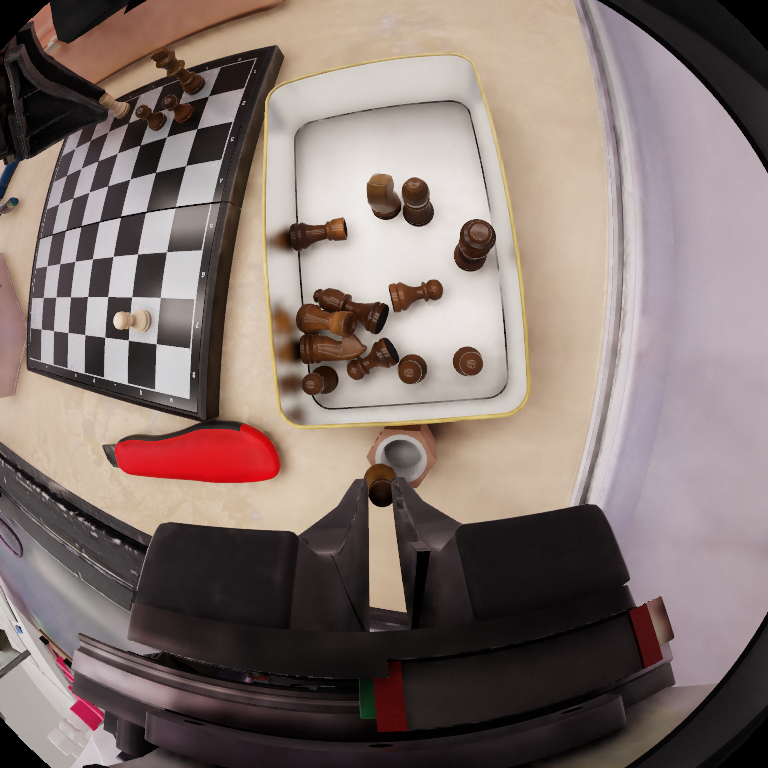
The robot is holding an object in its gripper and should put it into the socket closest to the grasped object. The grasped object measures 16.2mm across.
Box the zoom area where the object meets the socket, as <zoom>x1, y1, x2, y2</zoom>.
<zoom>320, 390, 470, 540</zoom>
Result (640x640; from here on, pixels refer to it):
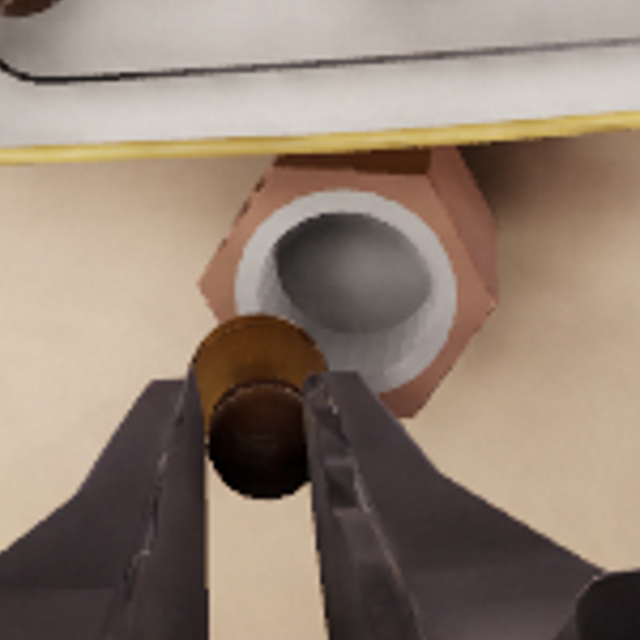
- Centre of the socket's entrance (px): (345, 296)
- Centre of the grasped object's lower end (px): (257, 375)
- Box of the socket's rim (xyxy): [257, 211, 433, 377]
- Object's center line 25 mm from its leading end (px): (266, 448)
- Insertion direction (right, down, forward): [0.14, -0.13, 0.98]
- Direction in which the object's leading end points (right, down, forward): [-0.05, -0.03, 1.00]
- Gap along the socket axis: 6 mm
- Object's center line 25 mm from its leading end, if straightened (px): (218, 469)
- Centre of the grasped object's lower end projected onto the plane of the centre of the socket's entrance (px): (265, 356)
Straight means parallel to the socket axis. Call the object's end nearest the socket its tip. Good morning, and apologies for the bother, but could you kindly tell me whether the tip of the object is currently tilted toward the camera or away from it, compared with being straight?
Away
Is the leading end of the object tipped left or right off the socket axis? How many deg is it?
Left, 9 degrees
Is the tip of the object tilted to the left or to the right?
The tip is tilted to the left.
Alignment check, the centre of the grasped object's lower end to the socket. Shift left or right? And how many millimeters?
Right, 7 mm
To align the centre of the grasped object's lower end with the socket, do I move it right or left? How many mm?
Right, 7 mm
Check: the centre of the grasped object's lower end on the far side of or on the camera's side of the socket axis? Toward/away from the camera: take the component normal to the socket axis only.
Far side
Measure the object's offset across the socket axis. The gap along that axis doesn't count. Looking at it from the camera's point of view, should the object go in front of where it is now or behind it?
front
